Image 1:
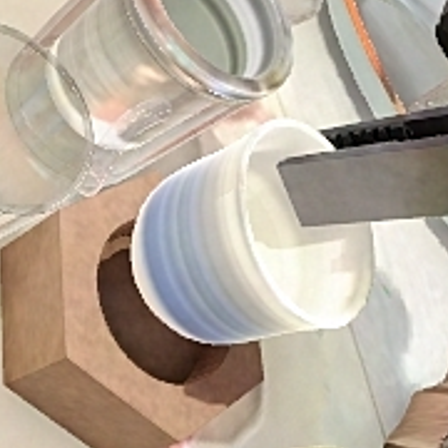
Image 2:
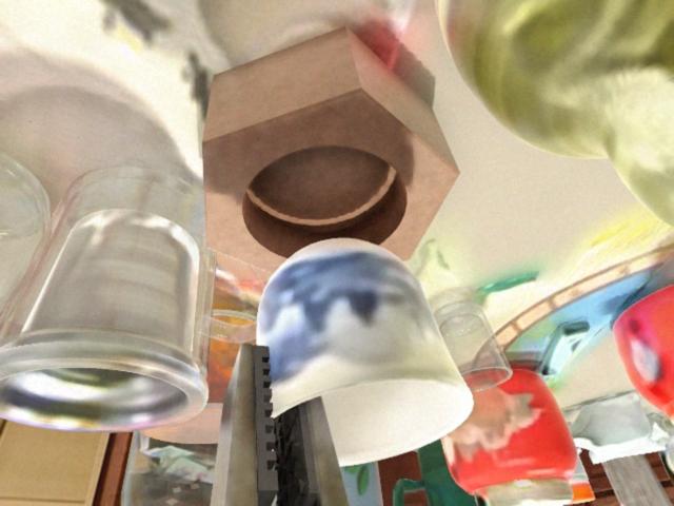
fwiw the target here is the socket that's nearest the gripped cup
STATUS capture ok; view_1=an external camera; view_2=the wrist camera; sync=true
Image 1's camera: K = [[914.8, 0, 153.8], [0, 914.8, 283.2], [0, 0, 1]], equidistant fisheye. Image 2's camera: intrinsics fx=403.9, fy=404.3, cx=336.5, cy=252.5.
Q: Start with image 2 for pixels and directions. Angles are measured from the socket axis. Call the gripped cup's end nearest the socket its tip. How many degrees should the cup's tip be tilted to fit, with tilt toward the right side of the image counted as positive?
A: 3°
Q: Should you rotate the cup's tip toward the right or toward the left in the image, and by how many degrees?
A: Toward the right, 3°
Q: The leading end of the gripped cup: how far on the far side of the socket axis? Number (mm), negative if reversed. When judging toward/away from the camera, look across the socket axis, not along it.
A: 13
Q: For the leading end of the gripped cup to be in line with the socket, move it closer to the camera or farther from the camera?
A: Closer
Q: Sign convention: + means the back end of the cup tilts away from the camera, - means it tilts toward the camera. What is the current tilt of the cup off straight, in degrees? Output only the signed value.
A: -5
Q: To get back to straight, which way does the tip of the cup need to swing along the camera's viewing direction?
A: Toward the camera
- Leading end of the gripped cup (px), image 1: [176, 268]
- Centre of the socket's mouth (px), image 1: [169, 299]
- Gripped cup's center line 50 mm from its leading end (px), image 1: [293, 227]
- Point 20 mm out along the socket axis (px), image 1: [206, 281]
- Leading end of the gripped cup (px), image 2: [334, 275]
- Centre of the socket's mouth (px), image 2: [325, 213]
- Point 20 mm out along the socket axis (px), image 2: [330, 254]
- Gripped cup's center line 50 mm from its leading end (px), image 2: [359, 404]
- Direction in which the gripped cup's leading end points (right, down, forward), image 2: [-0.15, -0.72, 0.67]
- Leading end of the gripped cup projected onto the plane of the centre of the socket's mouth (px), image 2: [329, 235]
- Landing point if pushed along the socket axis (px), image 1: [139, 286]
